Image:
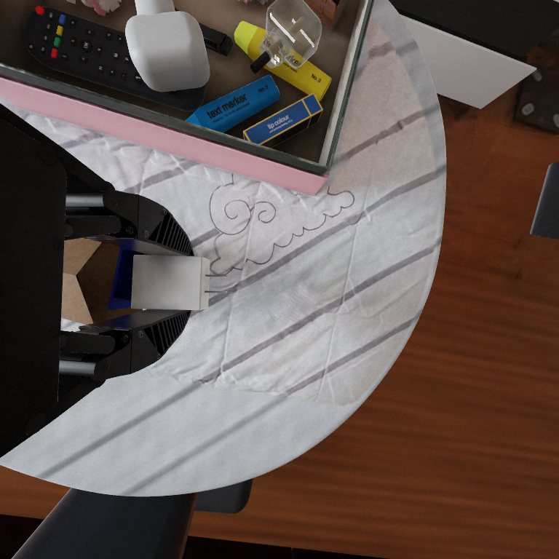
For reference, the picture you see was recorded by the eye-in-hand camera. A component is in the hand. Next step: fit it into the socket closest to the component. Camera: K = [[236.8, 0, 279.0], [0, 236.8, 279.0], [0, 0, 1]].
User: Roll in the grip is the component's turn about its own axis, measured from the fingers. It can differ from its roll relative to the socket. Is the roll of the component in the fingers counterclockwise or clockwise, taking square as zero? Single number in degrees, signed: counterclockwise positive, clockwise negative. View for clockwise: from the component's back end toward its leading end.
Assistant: -2.3
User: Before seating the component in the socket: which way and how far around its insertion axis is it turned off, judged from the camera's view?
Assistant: clockwise 3.3°
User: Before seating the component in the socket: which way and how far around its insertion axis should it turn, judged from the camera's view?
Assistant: counterclockwise 3.3°
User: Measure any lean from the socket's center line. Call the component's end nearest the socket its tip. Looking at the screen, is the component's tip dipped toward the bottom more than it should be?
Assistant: Yes
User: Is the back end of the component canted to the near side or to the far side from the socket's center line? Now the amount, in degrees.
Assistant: 6.4° to the far side
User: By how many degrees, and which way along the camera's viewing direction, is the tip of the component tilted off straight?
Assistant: 6.4° toward the camera
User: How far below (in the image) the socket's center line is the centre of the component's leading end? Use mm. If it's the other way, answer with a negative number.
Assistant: 1.8
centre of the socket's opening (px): (128, 276)
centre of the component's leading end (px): (139, 282)
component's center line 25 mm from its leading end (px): (174, 282)
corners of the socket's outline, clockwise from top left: (122, 249), (144, 252), (134, 301), (111, 303)
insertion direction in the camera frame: [-0.97, -0.21, 0.12]
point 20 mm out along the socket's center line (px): (154, 282)
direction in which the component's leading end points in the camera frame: [-1.00, -0.02, -0.02]
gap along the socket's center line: 8.8 mm
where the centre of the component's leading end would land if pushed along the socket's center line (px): (128, 279)
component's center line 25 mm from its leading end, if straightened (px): (171, 289)
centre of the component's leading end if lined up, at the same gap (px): (139, 279)
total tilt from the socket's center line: 13.7°
